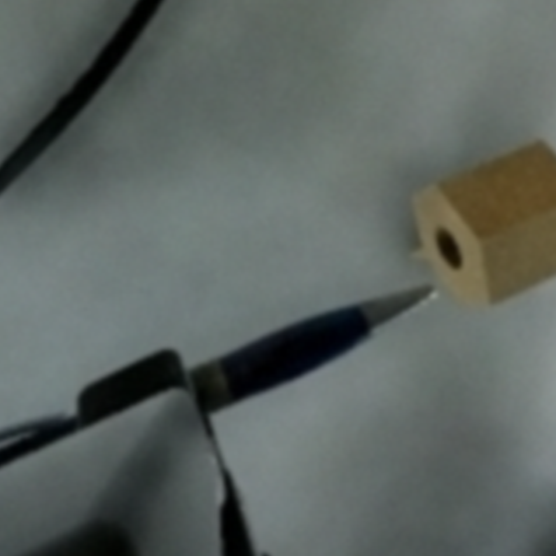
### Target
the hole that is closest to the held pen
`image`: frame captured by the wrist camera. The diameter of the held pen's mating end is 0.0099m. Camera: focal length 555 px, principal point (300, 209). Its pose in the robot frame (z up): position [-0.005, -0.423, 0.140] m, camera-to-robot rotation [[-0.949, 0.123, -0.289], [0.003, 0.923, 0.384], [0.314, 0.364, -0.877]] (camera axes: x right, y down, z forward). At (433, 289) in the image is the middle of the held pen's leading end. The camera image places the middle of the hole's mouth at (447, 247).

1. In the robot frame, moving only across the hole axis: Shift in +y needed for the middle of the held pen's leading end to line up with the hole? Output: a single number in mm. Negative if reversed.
-7.0
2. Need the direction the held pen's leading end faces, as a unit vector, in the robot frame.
[-0.97, -0.23, -0.01]
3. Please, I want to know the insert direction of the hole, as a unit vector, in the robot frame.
[-0.96, -0.27, 0.00]
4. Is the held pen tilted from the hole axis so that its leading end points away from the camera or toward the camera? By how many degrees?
away, 2 degrees
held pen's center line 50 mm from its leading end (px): (232, 374)
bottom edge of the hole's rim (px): (458, 269)
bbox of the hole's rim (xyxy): [434, 225, 461, 269]
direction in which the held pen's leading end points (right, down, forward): [0.92, -0.34, 0.20]
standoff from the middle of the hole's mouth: 7.1 mm
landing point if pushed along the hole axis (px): (459, 278)
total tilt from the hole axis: 2 degrees
